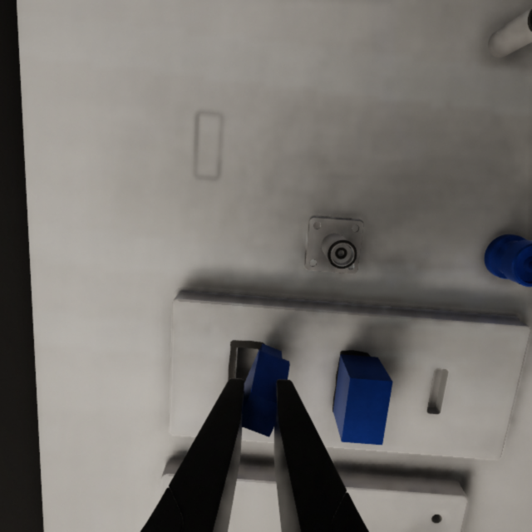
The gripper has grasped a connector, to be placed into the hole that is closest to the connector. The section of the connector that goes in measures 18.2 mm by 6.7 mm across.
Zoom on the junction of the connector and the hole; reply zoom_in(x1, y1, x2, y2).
zoom_in(170, 310, 330, 470)
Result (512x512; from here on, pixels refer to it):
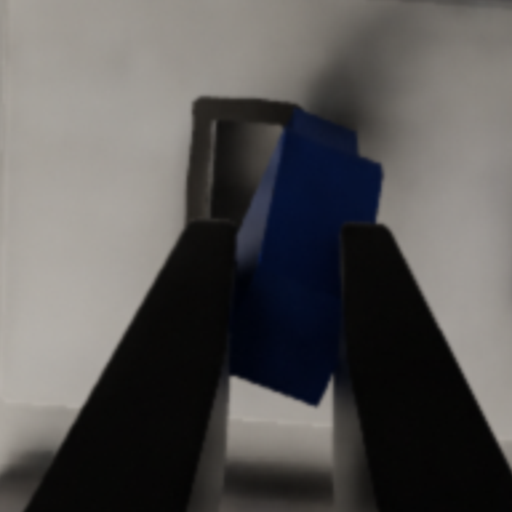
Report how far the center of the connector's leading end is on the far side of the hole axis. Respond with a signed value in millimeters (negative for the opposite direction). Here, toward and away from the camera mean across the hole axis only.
-3.2
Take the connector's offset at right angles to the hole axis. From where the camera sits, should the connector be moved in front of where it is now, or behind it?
behind
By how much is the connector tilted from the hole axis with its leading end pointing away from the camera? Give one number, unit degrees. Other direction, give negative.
3
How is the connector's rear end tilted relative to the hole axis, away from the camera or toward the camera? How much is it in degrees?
3° toward
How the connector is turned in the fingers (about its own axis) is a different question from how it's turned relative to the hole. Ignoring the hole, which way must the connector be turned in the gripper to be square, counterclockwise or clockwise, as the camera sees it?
It must be turned counterclockwise in the gripper.
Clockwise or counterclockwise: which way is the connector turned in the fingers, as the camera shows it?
clockwise
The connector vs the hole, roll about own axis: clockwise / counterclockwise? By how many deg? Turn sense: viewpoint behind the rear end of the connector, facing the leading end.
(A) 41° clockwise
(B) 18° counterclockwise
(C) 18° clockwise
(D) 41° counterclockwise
C
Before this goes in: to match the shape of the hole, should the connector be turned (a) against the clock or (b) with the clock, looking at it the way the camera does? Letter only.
a
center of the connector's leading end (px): x=291, y=198
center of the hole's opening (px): x=241, y=208
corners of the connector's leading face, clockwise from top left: x=294, y=107, x=357, y=132, x=287, y=288, x=226, y=264
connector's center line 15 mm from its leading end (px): x=289, y=272
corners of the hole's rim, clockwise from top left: x=211, y=118, x=284, y=124, x=270, y=295, x=199, y=290
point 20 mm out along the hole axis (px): x=227, y=318
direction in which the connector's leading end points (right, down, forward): [0.00, -0.17, 0.99]
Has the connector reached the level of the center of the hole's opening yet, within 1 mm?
no
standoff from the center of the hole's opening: 3.2 mm
